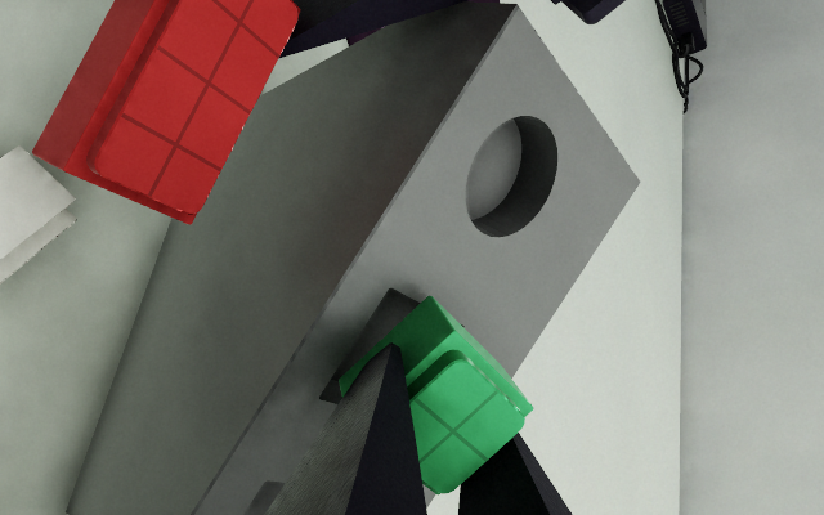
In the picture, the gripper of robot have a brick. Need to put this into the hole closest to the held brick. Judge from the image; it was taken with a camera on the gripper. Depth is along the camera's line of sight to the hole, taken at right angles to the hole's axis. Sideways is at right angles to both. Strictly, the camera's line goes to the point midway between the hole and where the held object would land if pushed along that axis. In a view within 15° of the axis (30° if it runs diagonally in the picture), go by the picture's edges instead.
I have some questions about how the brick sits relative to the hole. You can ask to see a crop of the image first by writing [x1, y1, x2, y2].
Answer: [240, 225, 530, 515]
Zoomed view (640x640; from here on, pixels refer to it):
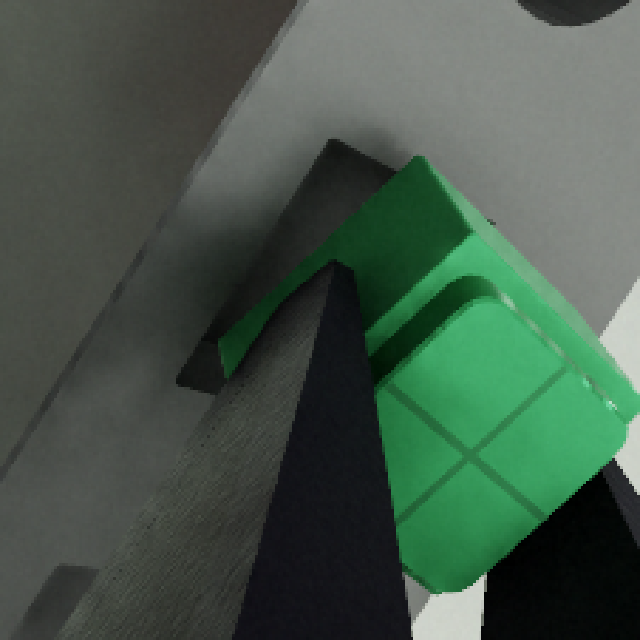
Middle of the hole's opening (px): [346, 297]
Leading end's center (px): [404, 327]
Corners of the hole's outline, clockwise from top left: [330, 136], [496, 223], [360, 433], [172, 383]
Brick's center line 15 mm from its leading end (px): [442, 402]
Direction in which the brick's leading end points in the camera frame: [-0.25, -0.33, 0.91]
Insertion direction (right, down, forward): [-0.56, -0.38, 0.73]
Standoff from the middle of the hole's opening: 10 mm
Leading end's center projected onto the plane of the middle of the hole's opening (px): [356, 281]
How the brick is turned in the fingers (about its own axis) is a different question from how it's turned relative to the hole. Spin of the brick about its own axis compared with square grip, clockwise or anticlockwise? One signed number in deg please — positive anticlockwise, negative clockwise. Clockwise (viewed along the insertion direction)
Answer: -10
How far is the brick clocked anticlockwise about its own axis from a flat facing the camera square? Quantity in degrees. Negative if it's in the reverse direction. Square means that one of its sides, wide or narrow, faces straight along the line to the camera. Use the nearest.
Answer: +18
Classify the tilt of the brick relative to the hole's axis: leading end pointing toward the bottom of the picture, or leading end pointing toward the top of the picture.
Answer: Up
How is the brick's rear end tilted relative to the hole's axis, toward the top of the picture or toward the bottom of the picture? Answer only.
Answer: Down
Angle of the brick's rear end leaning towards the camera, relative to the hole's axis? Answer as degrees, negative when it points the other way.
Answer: +18
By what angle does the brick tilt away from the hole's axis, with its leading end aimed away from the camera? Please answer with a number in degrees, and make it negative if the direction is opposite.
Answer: +18
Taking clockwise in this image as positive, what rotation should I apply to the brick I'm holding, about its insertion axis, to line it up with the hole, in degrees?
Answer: -11°
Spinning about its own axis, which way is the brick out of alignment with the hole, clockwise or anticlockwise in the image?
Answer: It's out clockwise.
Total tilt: 21 deg
